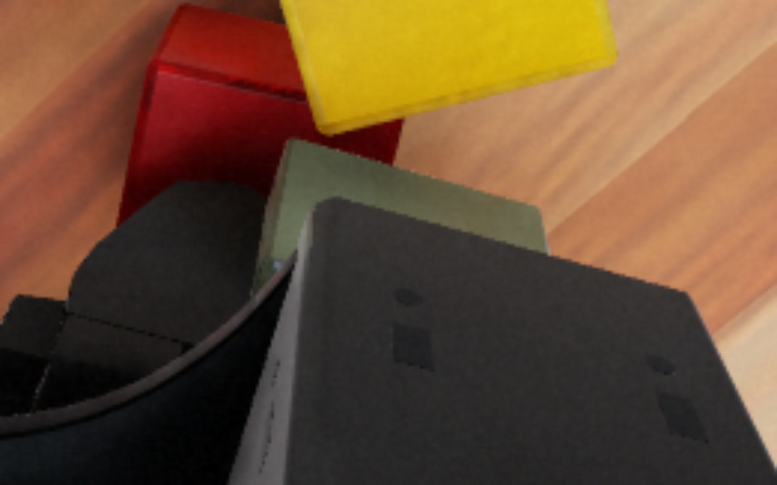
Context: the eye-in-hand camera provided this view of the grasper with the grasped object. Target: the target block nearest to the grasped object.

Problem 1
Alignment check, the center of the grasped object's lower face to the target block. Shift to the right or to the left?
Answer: Left
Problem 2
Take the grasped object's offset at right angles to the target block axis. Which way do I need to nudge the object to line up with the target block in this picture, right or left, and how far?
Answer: Left, 15.1 mm
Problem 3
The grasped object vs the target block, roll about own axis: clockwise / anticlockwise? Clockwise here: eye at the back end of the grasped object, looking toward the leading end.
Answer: Clockwise
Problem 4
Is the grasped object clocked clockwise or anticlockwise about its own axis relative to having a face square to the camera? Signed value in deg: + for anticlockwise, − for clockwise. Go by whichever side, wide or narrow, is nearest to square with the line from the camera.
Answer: -15
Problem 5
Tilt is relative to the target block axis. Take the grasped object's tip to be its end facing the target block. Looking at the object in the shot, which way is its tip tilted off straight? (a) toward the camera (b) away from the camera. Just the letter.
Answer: a
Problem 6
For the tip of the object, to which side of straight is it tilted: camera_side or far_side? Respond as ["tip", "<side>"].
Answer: ["tip", "camera_side"]
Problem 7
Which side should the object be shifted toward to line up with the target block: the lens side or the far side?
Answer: the lens side
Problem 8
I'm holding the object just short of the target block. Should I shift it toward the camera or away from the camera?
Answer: I should shift it toward the camera.
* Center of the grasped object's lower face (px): [378, 283]
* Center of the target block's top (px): [252, 205]
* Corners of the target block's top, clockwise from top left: [146, 59], [406, 114], [350, 343], [101, 293]
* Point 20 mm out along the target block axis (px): [237, 276]
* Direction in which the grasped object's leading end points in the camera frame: [-0.01, -0.36, 0.93]
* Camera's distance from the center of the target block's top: 16.9 cm
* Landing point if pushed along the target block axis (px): [377, 254]
